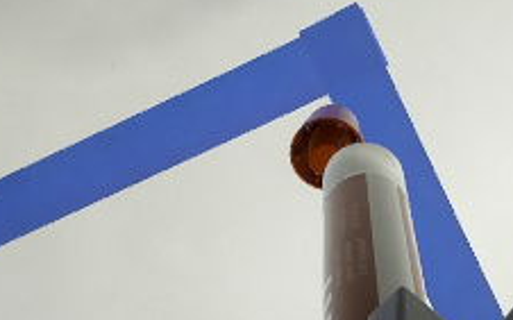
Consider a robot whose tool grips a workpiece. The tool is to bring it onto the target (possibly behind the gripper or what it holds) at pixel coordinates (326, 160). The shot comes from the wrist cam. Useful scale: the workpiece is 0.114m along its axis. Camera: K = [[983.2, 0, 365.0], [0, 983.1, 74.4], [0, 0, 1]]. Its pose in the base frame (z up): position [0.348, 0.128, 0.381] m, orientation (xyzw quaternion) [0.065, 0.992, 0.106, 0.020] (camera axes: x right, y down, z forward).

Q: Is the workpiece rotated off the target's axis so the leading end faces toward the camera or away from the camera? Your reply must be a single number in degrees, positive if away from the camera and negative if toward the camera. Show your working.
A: If it were straight, the workpiece would be seen about 18° from end-on
It's seen about 23° from end-on
Its rear end leans 23 - 18 = 5° away from the camera, so its leading end points toward the camera
=> -5

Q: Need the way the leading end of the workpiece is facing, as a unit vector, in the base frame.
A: [0.05, -0.09, -0.99]

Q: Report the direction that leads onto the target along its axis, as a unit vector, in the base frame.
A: [0.00, 0.00, -1.00]

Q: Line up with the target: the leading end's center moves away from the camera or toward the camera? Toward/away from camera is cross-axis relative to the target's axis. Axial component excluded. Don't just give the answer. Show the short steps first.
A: Leading end at (363, 179), target at (326, 160)
Gap along the axis ≈ 24.9 mm
Pushed straight on, it lands at (366, 147)
Its miss has a component of 19.1 px toward the camera
Scale that way ≈ 3.91 px/mm
Offset = 19.1 / 3.91 = 4.9 mm
=> away

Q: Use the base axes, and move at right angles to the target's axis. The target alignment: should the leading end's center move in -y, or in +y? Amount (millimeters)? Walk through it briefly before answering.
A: Move right ≈ -9.2 mm, along [-0.96, 0.28, 0.00]
Move away from the camera ≈ 4.9 mm, along [0.28, 0.96, 0.00]
y: -9.2 × 0.28 + 4.9 × 0.96 = 2.1 mm
=> +y, 2.1 mm

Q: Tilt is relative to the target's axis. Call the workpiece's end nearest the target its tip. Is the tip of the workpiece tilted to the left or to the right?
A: The tip is tilted to the left.

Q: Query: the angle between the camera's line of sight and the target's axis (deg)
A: 18°
